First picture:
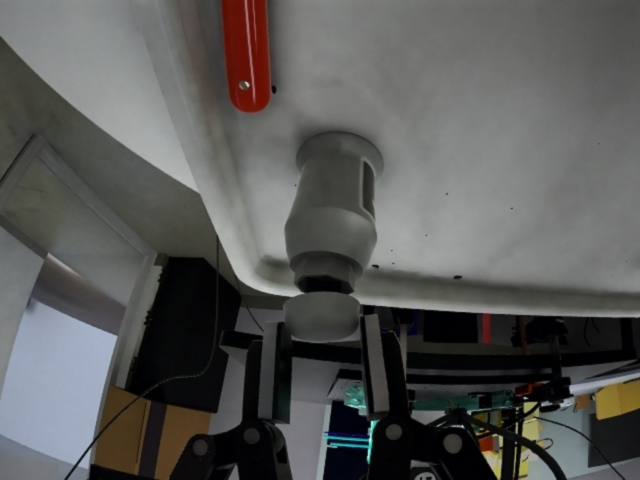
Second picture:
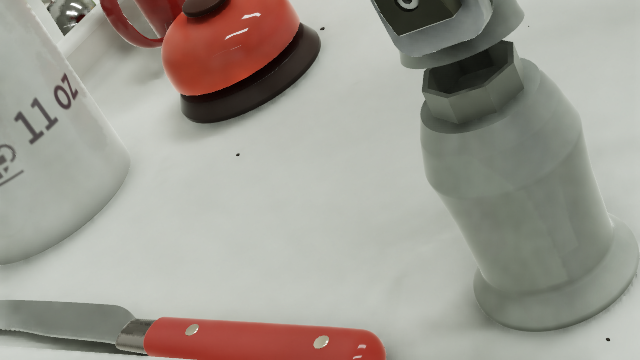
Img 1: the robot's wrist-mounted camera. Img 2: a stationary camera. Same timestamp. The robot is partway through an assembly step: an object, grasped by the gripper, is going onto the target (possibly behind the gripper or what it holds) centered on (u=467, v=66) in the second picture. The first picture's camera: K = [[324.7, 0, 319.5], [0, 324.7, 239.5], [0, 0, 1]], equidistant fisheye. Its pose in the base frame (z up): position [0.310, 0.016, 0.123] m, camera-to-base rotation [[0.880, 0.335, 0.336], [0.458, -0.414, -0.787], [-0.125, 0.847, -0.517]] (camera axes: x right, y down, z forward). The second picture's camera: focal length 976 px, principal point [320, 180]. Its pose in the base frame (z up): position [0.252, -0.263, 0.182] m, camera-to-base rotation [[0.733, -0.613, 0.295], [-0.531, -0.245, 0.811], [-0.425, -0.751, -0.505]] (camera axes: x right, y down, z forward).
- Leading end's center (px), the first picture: [321, 308]
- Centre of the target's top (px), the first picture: [323, 287]
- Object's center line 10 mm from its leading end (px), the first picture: [322, 332]
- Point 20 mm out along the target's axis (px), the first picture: [317, 336]
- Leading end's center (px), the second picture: [461, 36]
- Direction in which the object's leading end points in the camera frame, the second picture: [0.40, 0.83, 0.38]
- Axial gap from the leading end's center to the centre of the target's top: 8 mm
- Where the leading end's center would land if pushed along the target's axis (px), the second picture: [473, 65]
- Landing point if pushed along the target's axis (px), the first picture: [324, 288]
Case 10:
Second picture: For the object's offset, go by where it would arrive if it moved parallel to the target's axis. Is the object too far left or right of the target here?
right
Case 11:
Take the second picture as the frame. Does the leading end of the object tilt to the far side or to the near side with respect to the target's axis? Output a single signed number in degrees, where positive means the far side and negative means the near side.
-9
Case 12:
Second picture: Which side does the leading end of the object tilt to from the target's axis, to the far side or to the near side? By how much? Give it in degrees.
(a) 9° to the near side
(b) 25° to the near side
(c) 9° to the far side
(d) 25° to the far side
a
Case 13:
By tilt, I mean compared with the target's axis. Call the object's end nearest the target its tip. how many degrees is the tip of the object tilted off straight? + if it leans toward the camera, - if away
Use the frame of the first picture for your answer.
-3°
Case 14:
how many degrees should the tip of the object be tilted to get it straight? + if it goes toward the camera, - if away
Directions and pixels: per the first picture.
+3°
